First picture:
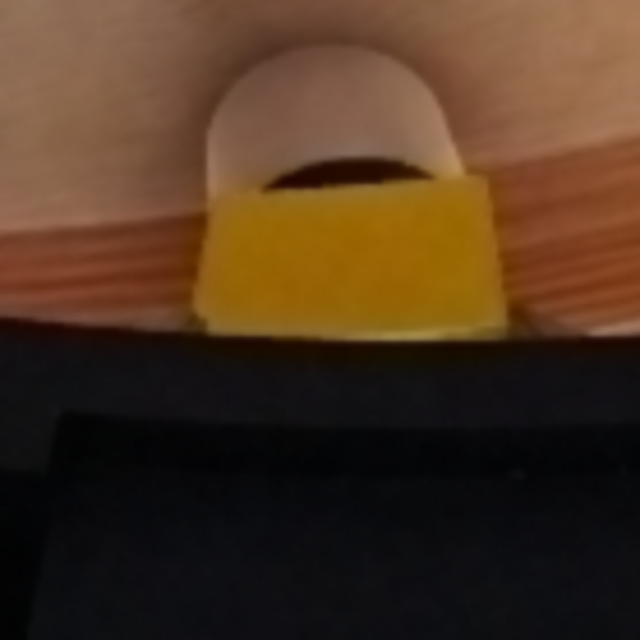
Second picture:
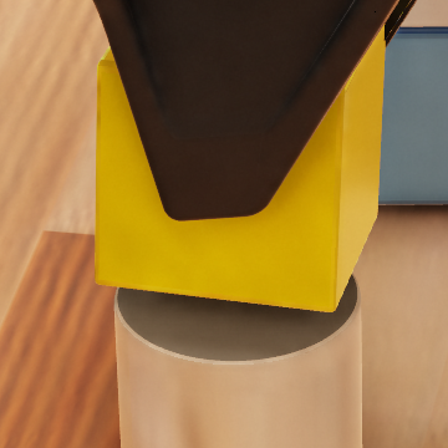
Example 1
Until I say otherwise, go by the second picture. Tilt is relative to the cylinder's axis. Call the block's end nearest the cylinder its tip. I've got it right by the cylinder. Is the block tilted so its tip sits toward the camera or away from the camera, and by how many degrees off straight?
Tip toward the camera, 6°
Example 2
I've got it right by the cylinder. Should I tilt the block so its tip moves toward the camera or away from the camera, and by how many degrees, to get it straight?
Tip away from the camera, 6°
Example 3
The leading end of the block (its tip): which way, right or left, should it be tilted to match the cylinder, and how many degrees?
Right, 3°
